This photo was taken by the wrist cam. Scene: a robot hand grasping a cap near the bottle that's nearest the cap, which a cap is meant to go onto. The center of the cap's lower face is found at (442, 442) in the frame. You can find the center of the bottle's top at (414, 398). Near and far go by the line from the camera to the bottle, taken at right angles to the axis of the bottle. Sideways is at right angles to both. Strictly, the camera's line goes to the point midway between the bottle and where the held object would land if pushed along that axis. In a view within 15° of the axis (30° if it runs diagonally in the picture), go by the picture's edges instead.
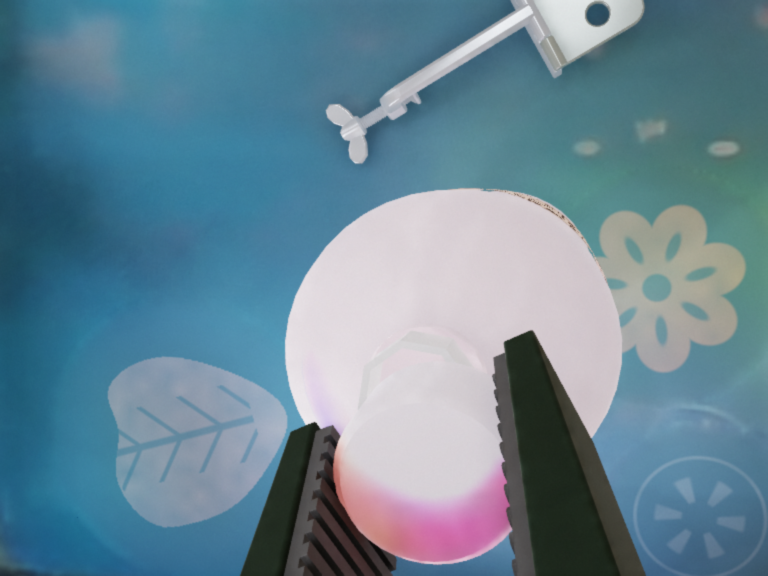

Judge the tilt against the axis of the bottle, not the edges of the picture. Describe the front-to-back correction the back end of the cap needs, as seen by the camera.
Leaning toward the camera
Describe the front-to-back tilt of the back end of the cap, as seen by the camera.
Leaning away from the camera
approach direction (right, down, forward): [0.20, -0.10, 0.97]
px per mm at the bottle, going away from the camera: 5.1
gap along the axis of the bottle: 25 mm
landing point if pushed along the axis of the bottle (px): (459, 404)
